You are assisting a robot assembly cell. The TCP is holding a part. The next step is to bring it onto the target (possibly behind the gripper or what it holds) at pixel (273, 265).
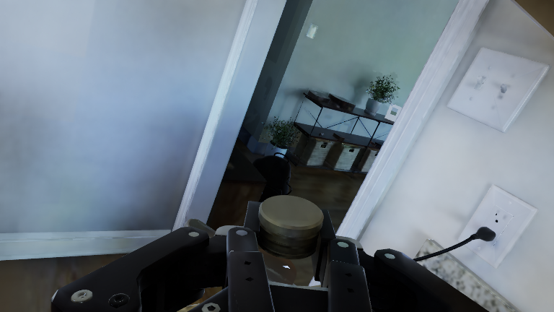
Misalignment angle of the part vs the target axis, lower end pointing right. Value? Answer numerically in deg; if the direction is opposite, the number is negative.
13
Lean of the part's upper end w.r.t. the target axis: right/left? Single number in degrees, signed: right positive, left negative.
-13
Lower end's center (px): [286, 239]
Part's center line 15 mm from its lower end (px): [291, 213]
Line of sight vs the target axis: 54°
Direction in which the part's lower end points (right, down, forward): [-0.13, 0.93, 0.35]
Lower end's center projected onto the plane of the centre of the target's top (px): [274, 265]
